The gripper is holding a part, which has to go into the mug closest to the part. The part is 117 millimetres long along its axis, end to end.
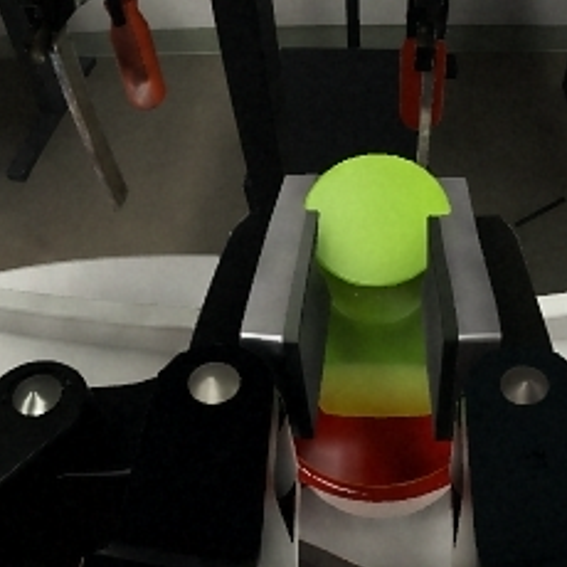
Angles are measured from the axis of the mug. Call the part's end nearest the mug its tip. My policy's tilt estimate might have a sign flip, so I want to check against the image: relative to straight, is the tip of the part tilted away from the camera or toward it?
The tip is tilted away from the camera.

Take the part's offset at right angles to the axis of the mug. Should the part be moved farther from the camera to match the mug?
Yes

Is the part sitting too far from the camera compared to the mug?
No
